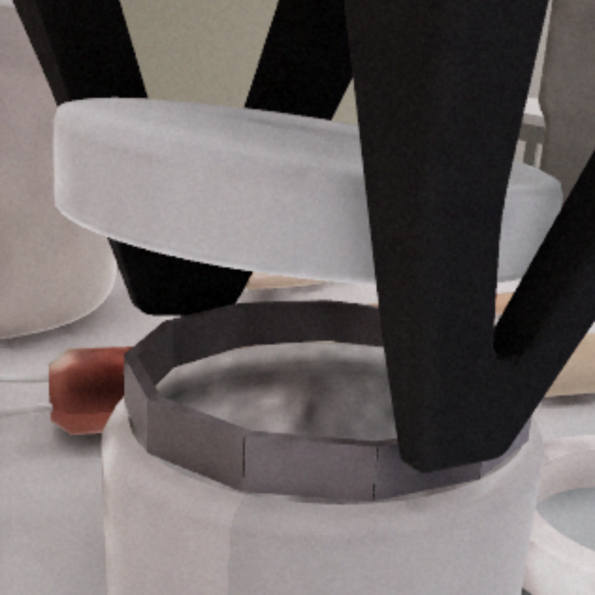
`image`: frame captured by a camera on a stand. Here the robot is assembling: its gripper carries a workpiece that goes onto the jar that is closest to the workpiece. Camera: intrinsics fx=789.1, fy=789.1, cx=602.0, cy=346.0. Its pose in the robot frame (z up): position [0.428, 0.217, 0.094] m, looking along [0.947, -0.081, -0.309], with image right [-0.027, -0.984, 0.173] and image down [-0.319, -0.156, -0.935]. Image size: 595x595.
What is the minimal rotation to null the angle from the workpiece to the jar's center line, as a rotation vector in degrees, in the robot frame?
[-1, -1, 0]

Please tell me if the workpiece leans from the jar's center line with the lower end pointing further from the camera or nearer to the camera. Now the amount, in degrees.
Nearer, 0.7°

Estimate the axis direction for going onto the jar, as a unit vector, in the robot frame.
[0.00, 0.00, -1.00]

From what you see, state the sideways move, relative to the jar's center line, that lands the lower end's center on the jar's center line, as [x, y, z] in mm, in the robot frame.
[0.0, -3.8, 0.0]
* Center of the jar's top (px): (347, 358)
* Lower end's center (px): (329, 221)
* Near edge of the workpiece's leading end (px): (320, 280)
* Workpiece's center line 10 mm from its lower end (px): (335, 146)
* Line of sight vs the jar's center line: 68.9°
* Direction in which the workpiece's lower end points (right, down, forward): [-0.18, 0.94, 0.29]
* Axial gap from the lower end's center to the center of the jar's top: 19.1 mm
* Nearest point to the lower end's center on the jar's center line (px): (358, 226)
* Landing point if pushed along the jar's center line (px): (320, 353)
